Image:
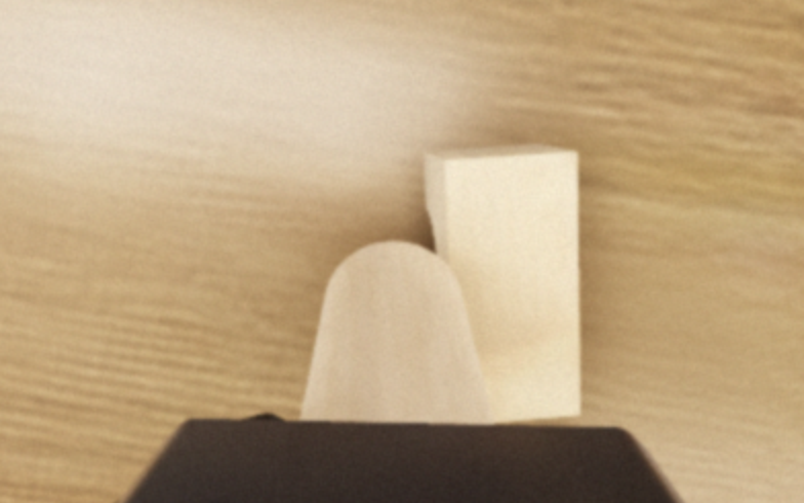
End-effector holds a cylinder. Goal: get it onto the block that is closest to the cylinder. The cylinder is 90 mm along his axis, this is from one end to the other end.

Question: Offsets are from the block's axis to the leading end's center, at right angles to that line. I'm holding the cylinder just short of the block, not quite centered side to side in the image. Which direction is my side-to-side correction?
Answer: Rightward.
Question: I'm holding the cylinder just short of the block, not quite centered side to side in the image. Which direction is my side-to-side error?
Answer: Leftward.
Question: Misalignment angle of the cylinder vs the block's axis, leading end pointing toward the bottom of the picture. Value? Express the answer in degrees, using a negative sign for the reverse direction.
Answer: -7
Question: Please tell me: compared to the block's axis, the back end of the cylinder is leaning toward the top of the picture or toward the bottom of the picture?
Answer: down
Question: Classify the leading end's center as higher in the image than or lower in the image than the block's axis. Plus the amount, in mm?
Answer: lower, 1.3 mm
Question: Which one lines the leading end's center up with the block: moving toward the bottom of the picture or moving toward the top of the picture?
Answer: up
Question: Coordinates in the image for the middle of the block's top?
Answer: x=515, y=291
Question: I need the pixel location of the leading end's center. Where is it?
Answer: x=393, y=305
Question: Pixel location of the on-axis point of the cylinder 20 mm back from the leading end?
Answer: x=394, y=344
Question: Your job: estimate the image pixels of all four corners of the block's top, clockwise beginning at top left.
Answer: x=443, y=159, x=578, y=150, x=582, y=416, x=454, y=426
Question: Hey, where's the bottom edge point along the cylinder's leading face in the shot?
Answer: x=392, y=368
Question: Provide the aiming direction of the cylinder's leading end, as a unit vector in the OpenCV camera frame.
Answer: [0.05, -0.28, 0.96]
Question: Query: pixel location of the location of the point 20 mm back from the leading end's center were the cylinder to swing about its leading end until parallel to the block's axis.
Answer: x=405, y=332
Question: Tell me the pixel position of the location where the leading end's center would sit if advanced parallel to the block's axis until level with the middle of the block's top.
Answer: x=390, y=299
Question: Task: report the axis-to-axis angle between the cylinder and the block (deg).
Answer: 9°
